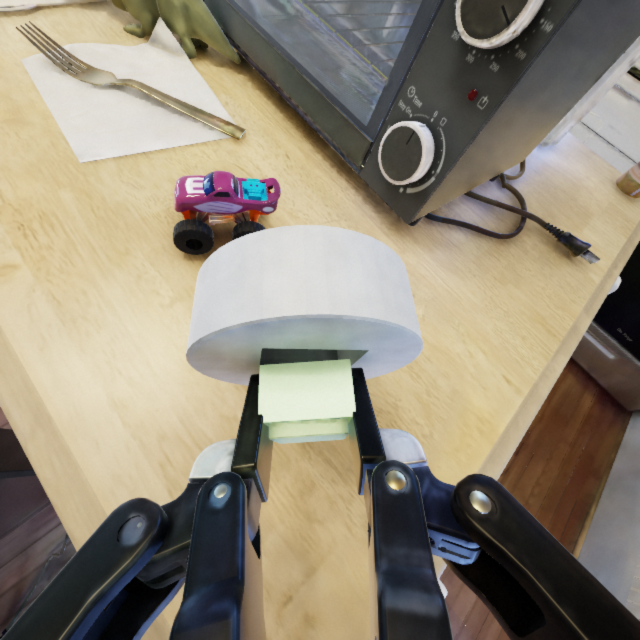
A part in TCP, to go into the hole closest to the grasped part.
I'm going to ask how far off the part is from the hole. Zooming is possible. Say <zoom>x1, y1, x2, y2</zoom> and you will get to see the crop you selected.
<zoom>200, 290, 410, 500</zoom>
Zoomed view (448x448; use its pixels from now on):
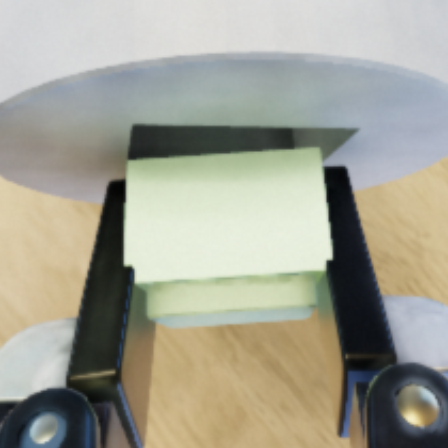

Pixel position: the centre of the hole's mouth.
(229, 159)

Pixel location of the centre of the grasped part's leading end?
(229, 180)

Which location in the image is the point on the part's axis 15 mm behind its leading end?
(233, 263)

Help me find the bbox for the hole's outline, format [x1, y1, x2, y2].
[123, 124, 361, 184]

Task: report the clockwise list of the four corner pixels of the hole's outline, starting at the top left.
(131, 124), (361, 128), (297, 184), (123, 184)

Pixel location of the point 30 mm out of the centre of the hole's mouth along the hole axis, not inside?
(237, 338)

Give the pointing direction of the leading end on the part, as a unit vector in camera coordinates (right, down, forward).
[-0.06, -0.89, 0.45]

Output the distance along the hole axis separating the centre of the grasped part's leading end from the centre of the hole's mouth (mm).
3 mm

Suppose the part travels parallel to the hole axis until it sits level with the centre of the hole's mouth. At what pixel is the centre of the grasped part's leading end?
(229, 164)

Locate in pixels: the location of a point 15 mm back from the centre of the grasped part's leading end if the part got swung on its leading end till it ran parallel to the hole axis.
(233, 264)

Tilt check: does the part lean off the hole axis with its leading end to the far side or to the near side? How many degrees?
far side, 2°

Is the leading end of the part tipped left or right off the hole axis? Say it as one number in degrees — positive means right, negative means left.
0

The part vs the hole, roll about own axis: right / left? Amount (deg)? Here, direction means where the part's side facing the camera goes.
left, 14°

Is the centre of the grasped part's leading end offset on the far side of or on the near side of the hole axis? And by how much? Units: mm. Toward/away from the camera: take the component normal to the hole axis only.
far side, 3 mm

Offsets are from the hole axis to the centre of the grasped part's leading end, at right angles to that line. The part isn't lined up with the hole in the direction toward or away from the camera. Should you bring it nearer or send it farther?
Nearer
